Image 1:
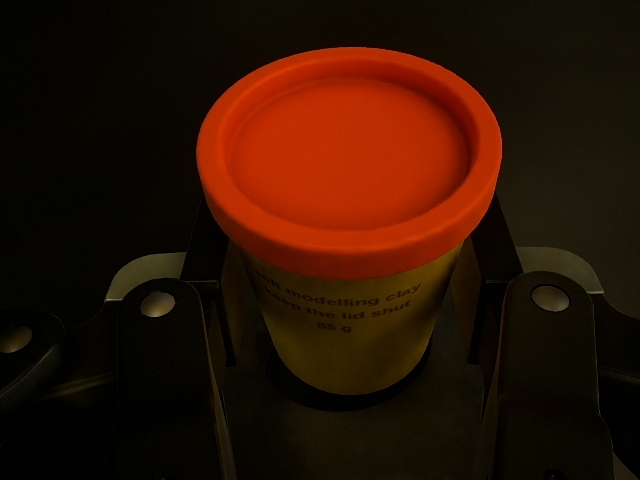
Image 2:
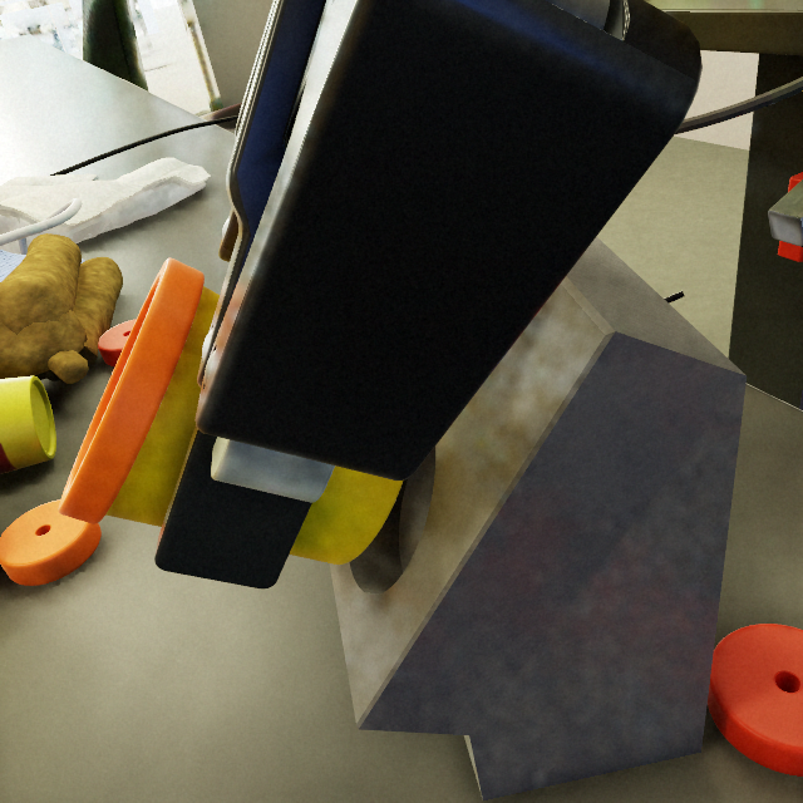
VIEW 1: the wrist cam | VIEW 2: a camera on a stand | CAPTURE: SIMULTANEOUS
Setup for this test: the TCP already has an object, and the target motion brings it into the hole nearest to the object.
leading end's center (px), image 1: (350, 319)
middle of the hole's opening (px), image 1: (342, 331)
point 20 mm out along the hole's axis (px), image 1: (334, 270)
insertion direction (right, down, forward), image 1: [0.12, 0.76, 0.64]
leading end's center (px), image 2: (365, 479)
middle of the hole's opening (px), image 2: (386, 493)
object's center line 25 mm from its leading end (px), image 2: (258, 439)
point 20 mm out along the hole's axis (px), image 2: (298, 476)
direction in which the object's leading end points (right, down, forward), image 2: [0.85, 0.37, 0.38]
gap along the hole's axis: 4.9 mm
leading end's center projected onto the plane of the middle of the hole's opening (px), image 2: (386, 484)
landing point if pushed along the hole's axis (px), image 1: (351, 333)
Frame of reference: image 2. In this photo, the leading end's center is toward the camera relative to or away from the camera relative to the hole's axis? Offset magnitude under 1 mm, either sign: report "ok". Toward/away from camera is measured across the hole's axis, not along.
away
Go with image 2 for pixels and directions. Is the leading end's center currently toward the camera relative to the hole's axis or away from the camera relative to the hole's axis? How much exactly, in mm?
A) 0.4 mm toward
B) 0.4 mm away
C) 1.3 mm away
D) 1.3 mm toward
C
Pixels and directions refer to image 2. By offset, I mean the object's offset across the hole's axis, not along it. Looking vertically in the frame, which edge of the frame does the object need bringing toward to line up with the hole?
The bottom edge
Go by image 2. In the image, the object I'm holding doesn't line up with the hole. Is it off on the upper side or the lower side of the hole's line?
upper
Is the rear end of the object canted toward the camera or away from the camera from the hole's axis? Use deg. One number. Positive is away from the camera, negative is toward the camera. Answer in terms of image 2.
-1
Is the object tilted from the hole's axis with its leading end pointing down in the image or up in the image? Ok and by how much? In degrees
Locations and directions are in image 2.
9 deg down
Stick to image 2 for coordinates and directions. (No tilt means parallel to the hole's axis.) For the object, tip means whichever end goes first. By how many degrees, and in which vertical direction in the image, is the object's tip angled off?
9° down
